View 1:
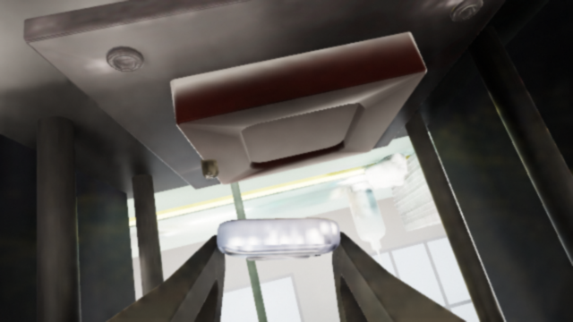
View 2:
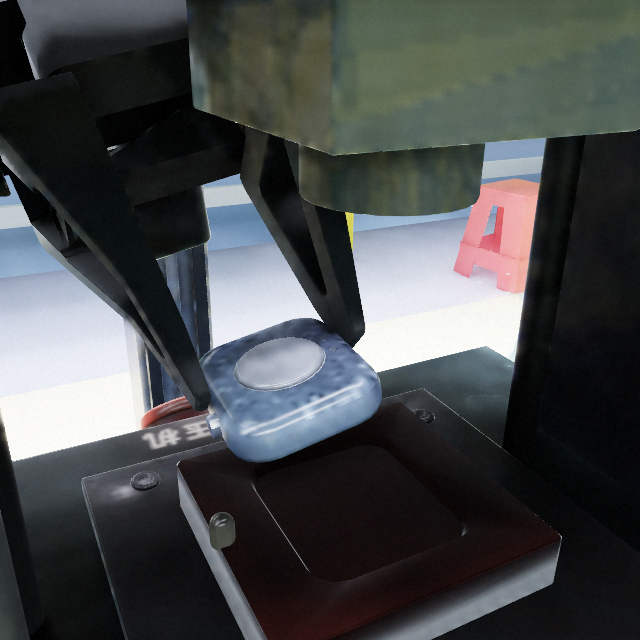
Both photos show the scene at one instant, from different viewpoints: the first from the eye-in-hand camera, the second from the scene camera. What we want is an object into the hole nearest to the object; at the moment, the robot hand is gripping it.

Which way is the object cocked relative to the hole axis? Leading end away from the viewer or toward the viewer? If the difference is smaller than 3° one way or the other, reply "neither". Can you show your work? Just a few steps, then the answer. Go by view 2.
If it were straight, the object would be seen about 60° from end-on
It's seen about 55° from end-on
Its tail end leans 60 - 55 = 5° toward the viewer, so its leading end points away from the viewer
Final answer: Away
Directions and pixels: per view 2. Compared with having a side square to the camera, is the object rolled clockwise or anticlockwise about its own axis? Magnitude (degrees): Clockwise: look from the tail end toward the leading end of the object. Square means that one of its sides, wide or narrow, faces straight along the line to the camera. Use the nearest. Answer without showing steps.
Anticlockwise, 14°
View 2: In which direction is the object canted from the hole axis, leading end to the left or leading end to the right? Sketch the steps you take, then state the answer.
Leading end at (287, 396)
10 mm back along its center line: (279, 364)
If it were straight, that would be at (286, 361)
The difference has a component of 7.2 px to the left
At about 4.04 px/mm, that's 7.2 / 4.04 = 1.8 mm
Its tail end leans asin(1.8 / 10) = 10° that way, so its leading end points to the right
Final answer: Right
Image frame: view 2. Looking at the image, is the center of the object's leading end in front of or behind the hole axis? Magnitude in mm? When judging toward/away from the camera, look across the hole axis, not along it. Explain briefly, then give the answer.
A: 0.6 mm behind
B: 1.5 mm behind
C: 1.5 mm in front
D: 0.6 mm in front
View 2: leading end at (287, 396), hole at (355, 496)
View 1: leading end at (277, 226), hole at (300, 141)
Let g be the gap along the axis, d the offset away from view 2's camera, and s the offset to the right in view 2
s ≈ -18.3 mm
In view 2 it looks 23.5 mm out along the axis: 0.78 g + 0.62 d + 0.04 s = 23.5
In view 1 it looks 27.1 mm out along the axis: 0.94 g - 0.28 d + 0.2 s = 27.1
Solving: g = 32.3 mm, d = -1.5 mm
Final answer: C
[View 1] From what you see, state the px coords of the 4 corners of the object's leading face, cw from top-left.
(214, 218), (343, 216), (320, 231), (230, 233)
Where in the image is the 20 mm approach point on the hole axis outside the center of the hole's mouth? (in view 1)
(313, 187)
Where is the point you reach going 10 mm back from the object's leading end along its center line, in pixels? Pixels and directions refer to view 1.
(278, 255)
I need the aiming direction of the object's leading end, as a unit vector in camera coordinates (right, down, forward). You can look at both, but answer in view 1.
[-0.03, -0.95, 0.31]
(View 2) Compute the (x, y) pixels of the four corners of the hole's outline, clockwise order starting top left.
(240, 468), (379, 428), (484, 527), (320, 591)
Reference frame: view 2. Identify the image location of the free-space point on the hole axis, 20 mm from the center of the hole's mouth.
(357, 434)
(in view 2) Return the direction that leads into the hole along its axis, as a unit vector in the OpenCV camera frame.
[-0.01, 0.92, 0.40]
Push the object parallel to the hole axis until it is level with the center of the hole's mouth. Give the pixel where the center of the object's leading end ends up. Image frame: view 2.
(288, 499)
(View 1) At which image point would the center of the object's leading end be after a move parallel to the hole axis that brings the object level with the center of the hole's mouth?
(259, 144)
